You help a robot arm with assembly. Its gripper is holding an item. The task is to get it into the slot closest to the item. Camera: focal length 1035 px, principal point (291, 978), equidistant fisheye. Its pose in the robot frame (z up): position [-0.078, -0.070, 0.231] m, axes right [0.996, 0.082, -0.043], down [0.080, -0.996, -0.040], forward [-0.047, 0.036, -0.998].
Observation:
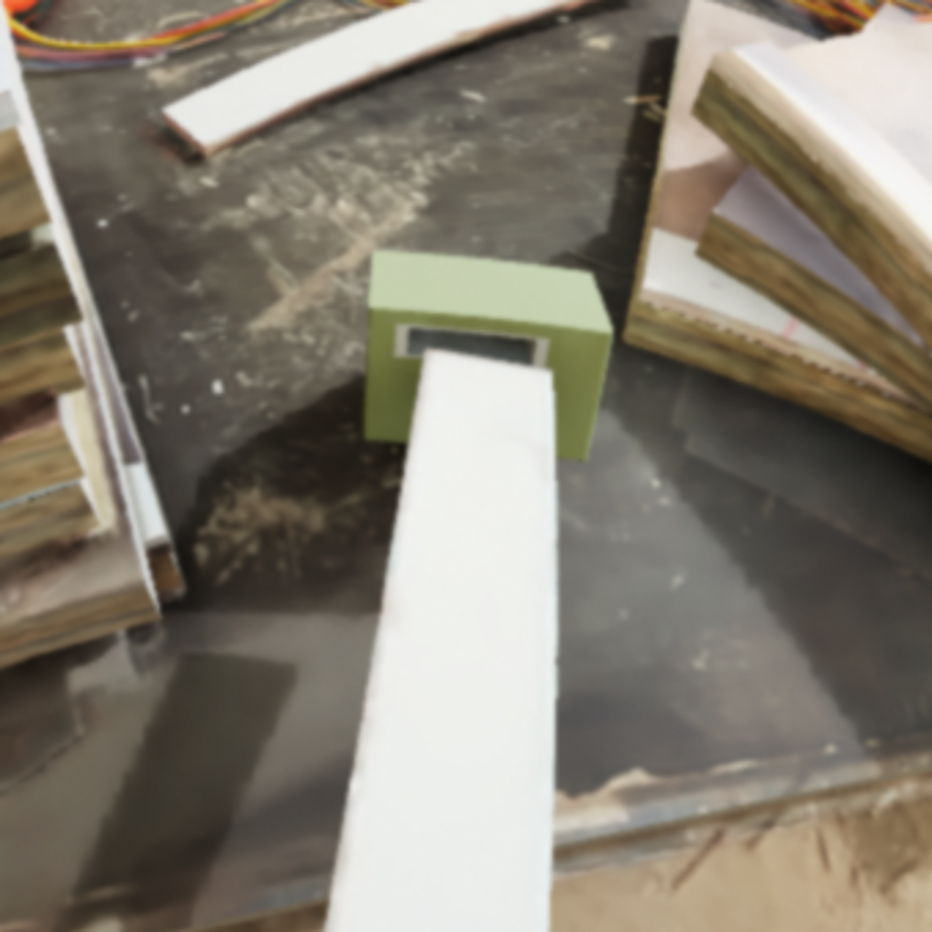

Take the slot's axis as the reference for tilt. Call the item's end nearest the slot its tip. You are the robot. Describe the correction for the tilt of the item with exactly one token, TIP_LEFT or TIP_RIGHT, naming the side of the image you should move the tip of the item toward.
TIP_LEFT
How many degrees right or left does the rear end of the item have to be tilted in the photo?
5° right.
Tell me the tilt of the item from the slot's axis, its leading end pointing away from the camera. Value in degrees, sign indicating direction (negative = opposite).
0
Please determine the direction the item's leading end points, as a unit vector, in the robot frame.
[0.08, 0.90, -0.42]
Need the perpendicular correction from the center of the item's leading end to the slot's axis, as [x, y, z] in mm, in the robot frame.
[-2.8, -0.1, -0.1]
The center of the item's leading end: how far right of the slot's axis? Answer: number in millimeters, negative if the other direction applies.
2.8
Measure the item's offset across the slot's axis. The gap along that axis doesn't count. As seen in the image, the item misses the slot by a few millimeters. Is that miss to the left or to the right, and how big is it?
To the right, 2.8 mm
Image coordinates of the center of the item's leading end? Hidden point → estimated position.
(487, 369)
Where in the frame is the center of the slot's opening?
(471, 346)
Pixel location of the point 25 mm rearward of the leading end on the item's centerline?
(483, 426)
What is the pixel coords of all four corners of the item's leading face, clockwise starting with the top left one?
(425, 347), (552, 370), (546, 393), (422, 370)
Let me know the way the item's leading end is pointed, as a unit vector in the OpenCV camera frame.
[0.17, -0.88, 0.45]
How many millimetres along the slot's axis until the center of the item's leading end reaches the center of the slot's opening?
11.7 mm
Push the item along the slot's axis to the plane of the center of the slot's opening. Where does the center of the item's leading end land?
(484, 347)
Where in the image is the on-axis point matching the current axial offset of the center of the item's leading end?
(473, 368)
